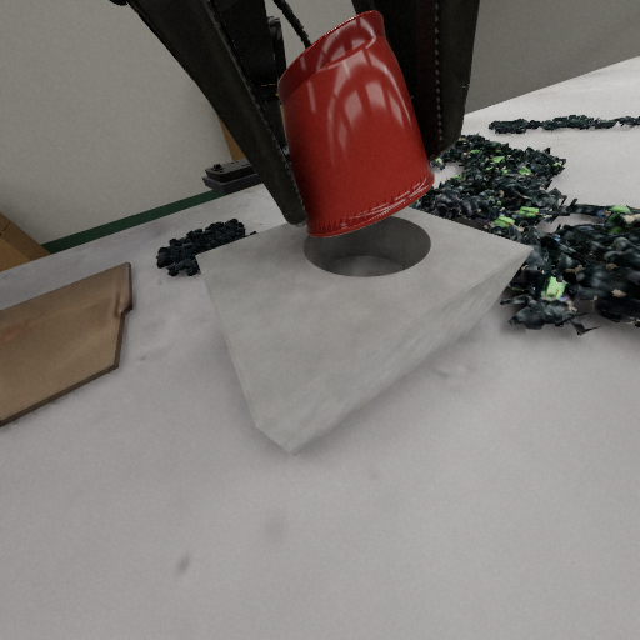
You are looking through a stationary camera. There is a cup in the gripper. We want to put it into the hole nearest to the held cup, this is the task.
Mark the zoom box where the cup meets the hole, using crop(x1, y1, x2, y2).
crop(200, 0, 550, 350)
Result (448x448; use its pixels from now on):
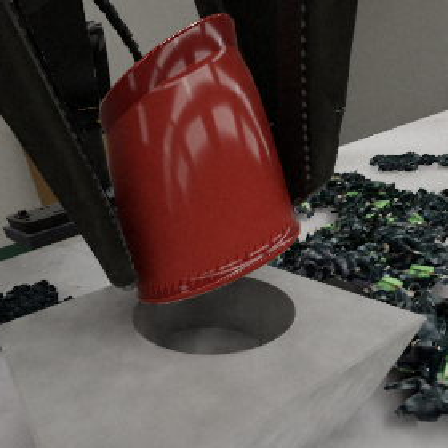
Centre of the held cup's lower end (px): [209, 264]
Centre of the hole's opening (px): [209, 306]
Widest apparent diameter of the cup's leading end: 176 px
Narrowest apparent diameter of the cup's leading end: 42 px
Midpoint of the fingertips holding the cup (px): [212, 245]
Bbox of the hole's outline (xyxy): [132, 274, 295, 354]
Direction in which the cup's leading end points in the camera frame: [0.40, 0.71, 0.58]
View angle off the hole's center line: 63°
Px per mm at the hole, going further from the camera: 1.8
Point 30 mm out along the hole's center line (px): [217, 153]
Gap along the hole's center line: 10.5 mm
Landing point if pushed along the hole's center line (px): [207, 305]
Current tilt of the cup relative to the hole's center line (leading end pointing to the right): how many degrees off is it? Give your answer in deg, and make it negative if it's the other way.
18
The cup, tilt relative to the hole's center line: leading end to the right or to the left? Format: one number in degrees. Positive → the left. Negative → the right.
-18
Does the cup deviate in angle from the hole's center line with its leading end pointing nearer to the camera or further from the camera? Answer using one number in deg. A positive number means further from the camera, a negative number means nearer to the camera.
-6
